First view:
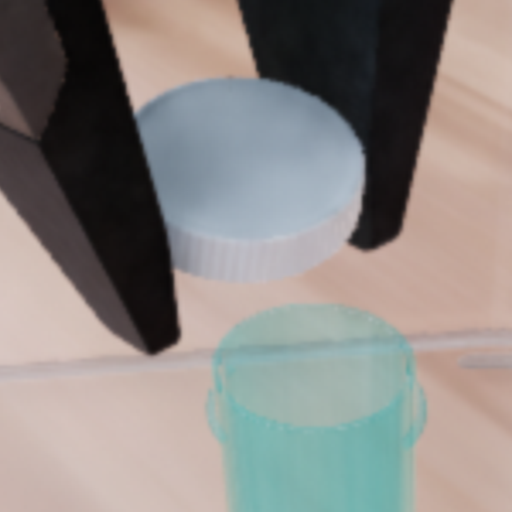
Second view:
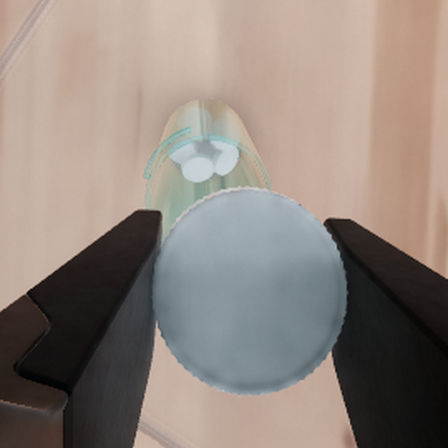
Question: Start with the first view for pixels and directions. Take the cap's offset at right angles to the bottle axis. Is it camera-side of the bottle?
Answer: No.
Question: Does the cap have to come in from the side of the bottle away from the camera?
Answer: Yes
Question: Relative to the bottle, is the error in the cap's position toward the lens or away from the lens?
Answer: Away from the lens
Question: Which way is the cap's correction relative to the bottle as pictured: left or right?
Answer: Right
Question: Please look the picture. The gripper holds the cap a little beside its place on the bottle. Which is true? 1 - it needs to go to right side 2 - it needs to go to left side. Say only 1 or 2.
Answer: 1
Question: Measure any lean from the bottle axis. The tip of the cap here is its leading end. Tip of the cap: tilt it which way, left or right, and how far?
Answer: 7° to the right
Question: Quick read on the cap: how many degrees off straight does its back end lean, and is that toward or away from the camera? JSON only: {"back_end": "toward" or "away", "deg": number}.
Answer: {"back_end": "toward", "deg": 9}
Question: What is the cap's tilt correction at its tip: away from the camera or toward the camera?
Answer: The tip needs 9° toward the camera.
